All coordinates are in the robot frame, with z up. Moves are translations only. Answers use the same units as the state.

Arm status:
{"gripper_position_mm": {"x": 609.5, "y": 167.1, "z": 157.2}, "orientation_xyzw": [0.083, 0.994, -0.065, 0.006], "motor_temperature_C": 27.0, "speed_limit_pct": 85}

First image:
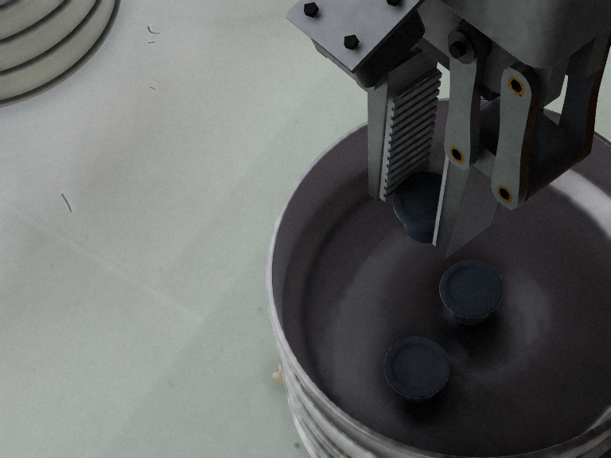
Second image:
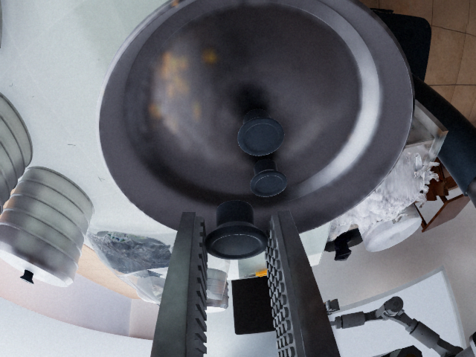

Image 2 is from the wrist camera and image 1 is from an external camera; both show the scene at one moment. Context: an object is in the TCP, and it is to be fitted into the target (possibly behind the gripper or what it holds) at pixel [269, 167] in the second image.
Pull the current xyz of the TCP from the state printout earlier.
{"x": 609.5, "y": 167.1, "z": 157.2}
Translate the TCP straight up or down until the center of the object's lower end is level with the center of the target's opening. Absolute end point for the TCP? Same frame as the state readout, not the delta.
{"x": 609.5, "y": 167.1, "z": 139.4}
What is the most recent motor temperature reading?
27.0 C
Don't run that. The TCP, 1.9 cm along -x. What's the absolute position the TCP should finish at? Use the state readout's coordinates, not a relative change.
{"x": 590.5, "y": 167.1, "z": 157.2}
